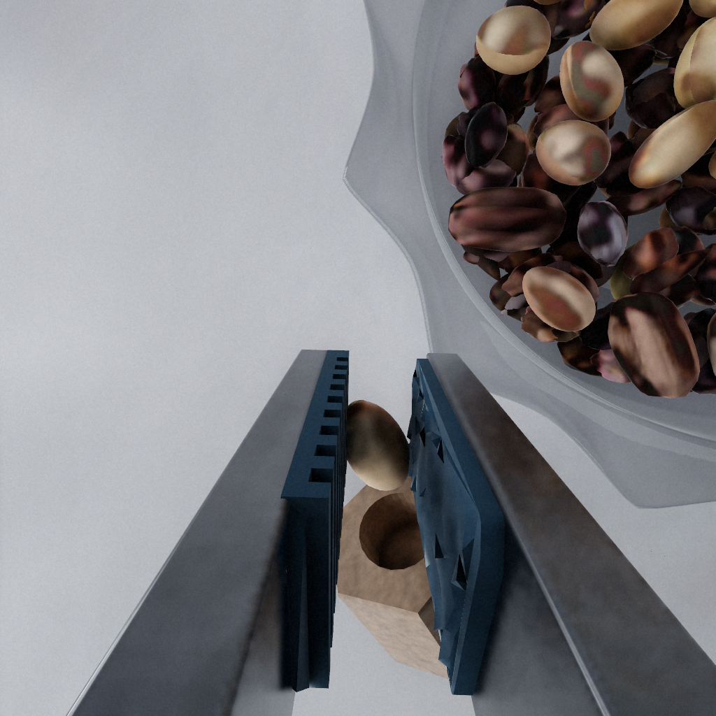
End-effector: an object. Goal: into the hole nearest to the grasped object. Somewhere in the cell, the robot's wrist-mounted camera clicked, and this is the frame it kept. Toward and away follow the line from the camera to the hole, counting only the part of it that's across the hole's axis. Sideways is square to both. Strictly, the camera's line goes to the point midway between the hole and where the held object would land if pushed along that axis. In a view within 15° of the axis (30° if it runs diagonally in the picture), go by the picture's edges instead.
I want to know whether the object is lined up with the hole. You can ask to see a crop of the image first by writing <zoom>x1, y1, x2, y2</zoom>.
<zoom>280, 350, 510, 580</zoom>
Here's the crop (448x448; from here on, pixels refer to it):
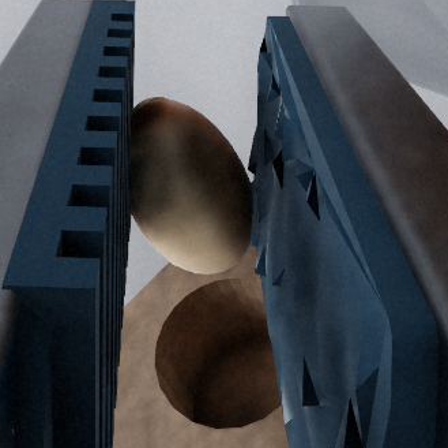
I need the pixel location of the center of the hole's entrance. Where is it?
(226,348)
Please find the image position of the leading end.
(219,259)
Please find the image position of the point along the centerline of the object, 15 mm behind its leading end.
(168,147)
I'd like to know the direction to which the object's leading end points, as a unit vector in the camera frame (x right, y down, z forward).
[0.37, 0.85, 0.37]
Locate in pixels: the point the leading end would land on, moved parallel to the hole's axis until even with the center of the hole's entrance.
(249,315)
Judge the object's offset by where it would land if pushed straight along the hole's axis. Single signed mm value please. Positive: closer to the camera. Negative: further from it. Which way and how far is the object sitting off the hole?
-1.9
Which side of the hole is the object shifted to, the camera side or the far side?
The far side, 1.9 mm.
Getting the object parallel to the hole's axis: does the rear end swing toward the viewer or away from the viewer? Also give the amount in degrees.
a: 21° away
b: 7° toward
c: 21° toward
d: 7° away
b
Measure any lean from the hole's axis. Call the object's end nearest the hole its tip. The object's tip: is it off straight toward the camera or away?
Toward, by 7°.
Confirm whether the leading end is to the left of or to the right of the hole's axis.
Right
